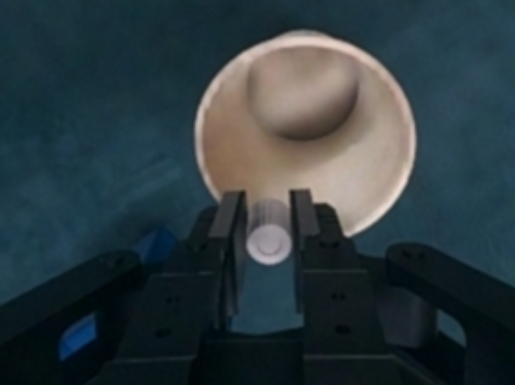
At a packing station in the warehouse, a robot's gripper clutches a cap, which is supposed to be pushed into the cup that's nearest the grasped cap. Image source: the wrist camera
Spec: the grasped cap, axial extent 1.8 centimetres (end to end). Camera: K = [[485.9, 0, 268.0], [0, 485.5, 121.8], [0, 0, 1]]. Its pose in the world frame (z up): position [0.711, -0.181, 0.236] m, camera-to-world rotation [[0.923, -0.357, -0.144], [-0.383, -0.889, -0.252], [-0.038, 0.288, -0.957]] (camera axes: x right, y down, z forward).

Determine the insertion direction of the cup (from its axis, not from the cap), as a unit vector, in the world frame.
[0.00, 0.00, -1.00]
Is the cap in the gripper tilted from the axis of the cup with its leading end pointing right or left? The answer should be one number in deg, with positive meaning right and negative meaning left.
-2
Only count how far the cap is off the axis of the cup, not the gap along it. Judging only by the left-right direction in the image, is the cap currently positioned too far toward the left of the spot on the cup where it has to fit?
Yes
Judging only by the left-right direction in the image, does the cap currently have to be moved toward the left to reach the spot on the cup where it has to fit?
No
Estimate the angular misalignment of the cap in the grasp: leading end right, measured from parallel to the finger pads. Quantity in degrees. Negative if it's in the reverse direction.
-1
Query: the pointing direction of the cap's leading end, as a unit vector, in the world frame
[-0.03, 0.01, -1.00]
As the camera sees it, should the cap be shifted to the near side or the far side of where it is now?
the near side
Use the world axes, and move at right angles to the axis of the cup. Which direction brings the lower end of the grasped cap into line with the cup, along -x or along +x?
+x
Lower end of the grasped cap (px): (269,217)
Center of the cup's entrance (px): (303,147)
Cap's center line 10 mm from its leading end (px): (269,232)
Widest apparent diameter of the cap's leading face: 44 px
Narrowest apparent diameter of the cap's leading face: 40 px
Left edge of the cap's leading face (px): (247,217)
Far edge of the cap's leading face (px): (269,236)
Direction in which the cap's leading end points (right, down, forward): [0.01, -0.29, 0.96]
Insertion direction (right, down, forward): [0.04, -0.29, 0.96]
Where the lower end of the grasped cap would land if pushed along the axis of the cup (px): (269,213)
